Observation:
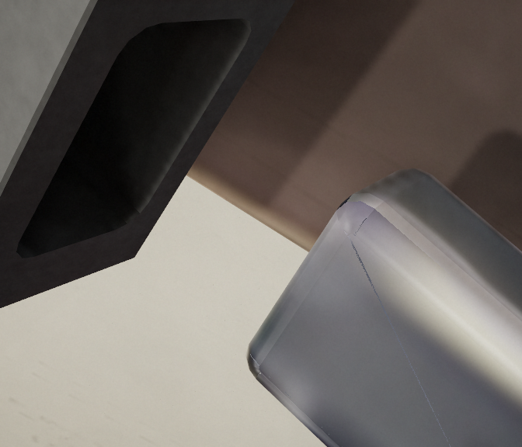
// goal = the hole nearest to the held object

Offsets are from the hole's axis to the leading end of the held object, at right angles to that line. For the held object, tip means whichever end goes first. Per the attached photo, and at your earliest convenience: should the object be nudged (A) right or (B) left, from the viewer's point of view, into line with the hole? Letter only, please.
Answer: B

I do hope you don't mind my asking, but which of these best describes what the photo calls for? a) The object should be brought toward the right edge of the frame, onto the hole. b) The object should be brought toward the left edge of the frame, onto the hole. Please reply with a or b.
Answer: b

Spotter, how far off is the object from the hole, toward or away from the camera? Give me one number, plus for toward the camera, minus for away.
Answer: -28.5 mm

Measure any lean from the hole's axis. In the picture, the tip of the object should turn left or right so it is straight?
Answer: right

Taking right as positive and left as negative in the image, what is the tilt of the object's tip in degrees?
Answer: -3°

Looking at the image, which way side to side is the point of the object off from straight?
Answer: Left
